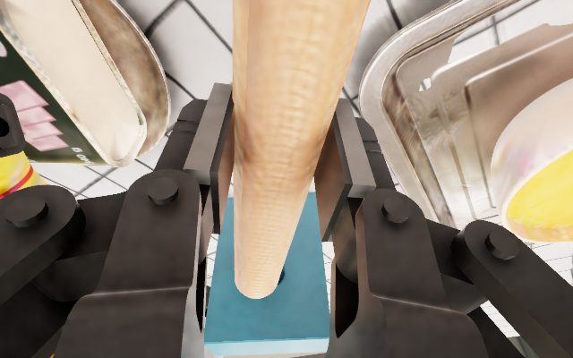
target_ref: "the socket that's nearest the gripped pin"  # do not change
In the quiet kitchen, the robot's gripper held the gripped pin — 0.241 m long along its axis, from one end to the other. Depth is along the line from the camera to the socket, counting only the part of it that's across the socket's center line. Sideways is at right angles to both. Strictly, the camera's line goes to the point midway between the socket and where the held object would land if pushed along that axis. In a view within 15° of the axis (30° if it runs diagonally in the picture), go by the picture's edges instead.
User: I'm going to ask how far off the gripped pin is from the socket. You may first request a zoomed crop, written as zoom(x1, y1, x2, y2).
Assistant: zoom(170, 178, 350, 358)
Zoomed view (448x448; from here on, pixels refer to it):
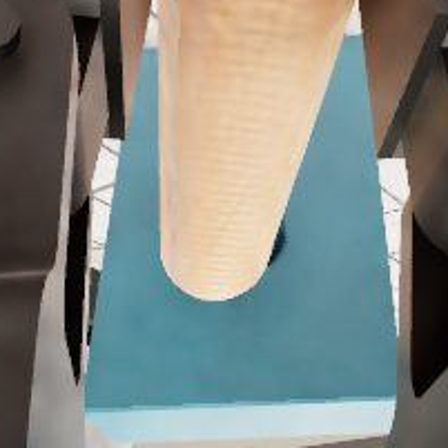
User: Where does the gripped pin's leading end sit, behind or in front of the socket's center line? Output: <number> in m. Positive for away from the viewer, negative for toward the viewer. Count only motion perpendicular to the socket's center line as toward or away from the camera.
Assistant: -0.0140
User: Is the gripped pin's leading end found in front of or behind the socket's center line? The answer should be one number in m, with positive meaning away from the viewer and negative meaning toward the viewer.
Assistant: -0.0140
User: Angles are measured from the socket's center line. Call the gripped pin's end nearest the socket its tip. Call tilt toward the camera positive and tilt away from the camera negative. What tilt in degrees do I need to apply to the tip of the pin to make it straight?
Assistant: +6°
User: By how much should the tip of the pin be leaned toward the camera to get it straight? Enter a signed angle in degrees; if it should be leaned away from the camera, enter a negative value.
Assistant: 6°
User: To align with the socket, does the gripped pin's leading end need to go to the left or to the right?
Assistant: right
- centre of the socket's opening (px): [238, 231]
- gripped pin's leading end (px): [215, 249]
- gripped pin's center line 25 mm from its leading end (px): [222, 206]
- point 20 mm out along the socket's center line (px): [228, 198]
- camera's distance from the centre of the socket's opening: 21.3 cm
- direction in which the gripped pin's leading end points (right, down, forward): [-0.14, 0.63, 0.77]
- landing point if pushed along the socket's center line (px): [230, 288]
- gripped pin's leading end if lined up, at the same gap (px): [225, 188]
